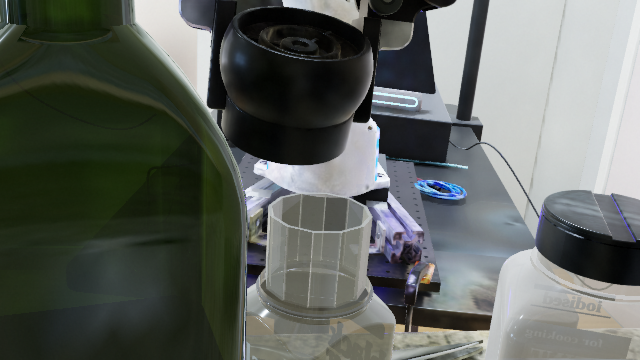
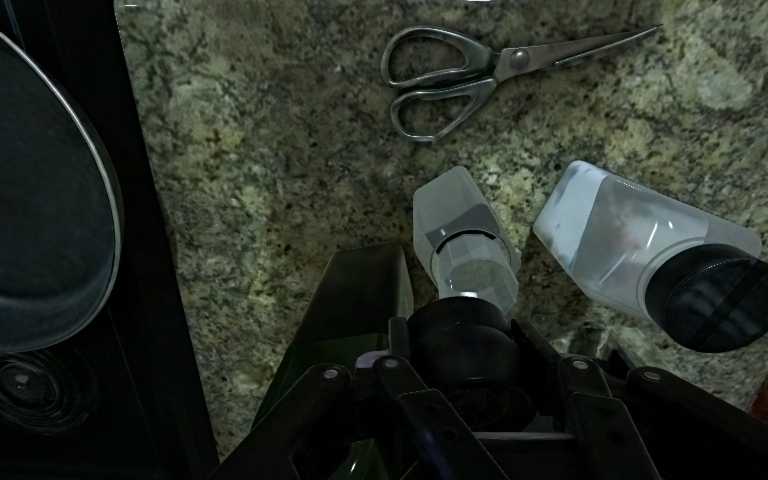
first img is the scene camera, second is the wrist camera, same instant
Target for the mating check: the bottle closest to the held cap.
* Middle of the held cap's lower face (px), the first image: (285, 131)
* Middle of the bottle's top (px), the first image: (320, 211)
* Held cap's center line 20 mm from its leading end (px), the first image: (293, 82)
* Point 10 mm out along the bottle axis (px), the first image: (321, 187)
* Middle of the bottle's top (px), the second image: (478, 291)
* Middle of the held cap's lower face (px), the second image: (454, 333)
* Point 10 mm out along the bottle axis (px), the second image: (481, 301)
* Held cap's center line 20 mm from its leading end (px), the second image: (462, 372)
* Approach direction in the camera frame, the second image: [0.07, -0.38, 0.92]
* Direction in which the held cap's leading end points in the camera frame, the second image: [-0.01, -0.59, 0.81]
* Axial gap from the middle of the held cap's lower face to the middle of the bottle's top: 33.2 mm
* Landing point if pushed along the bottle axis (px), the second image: (448, 295)
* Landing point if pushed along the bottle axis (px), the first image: (280, 213)

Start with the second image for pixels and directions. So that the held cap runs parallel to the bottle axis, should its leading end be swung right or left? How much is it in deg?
1° right

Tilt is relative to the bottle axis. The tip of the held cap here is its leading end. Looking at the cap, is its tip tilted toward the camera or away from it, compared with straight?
toward

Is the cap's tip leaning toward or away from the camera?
It's leaning toward the camera.

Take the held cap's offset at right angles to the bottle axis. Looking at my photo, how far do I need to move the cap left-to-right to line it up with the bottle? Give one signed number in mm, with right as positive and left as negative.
+16.0 mm

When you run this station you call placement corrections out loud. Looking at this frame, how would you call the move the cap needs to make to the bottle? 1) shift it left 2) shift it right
2
